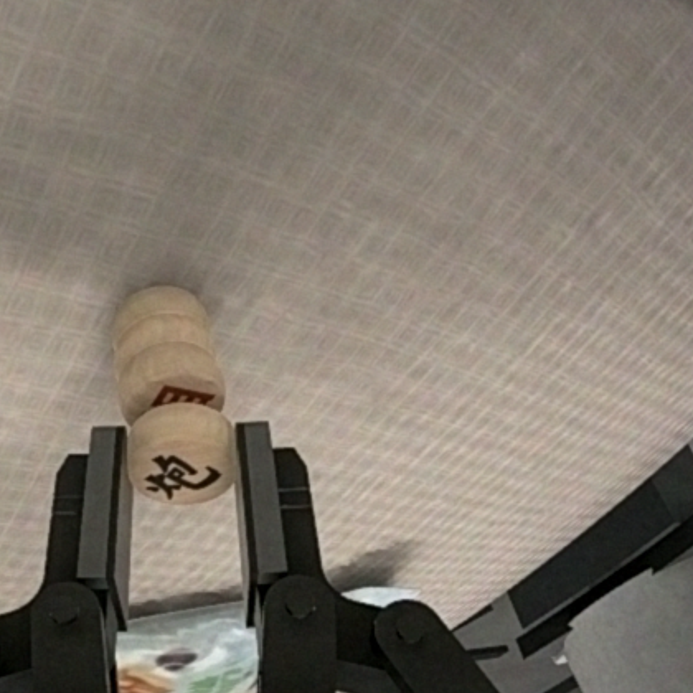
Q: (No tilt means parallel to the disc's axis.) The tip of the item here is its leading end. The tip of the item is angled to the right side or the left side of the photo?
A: It is angled to the right side.
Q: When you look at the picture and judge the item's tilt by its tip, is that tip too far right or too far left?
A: The tip is too far right.
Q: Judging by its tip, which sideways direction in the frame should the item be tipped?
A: Left
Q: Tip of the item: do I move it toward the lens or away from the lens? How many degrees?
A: Toward the lens, 5°
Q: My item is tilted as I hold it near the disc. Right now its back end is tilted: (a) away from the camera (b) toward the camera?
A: b
